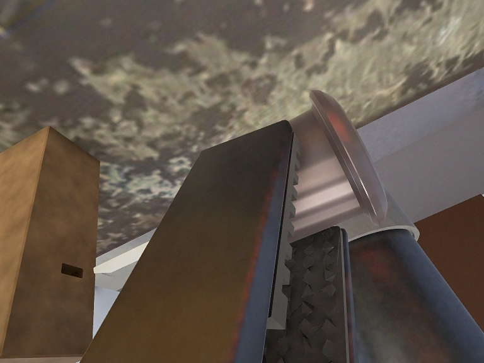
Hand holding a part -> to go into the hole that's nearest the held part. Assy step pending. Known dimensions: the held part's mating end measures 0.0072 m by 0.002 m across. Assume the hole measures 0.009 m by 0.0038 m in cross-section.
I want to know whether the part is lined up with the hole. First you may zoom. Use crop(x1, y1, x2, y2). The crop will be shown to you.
crop(40, 190, 190, 340)
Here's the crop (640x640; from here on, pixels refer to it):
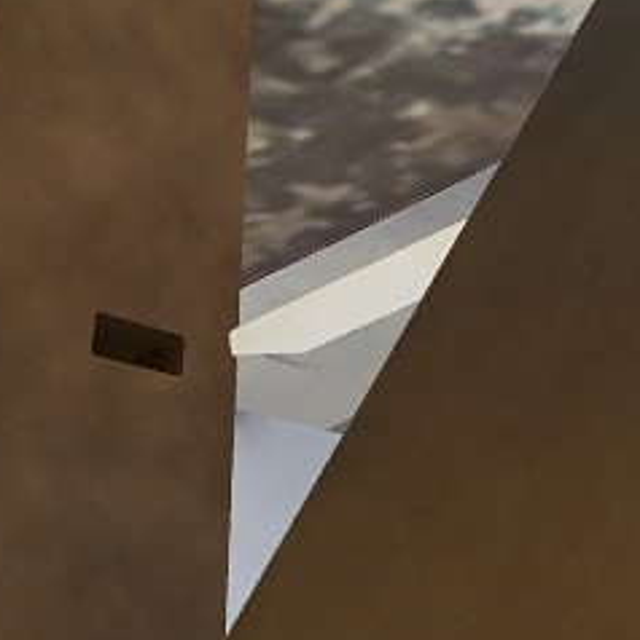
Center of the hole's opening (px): (140, 344)
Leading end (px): (267, 342)
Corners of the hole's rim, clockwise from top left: (95, 310), (185, 336), (182, 377), (90, 354)
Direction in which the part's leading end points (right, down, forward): [-0.86, 0.43, 0.29]
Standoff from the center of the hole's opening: 11.3 mm
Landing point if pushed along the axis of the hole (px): (156, 393)
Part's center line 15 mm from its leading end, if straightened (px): (420, 272)
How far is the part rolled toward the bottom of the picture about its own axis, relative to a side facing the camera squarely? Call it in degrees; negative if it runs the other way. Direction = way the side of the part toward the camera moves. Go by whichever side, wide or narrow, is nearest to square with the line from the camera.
-20
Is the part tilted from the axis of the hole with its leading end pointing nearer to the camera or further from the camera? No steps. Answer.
Further
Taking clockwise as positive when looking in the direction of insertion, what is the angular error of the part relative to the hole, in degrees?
-12°
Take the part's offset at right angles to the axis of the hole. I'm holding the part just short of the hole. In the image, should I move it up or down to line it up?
up
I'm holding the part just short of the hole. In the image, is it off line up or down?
down
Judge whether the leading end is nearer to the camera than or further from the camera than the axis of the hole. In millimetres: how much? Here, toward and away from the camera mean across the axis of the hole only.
Nearer, 0.3 mm
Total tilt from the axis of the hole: 9 degrees
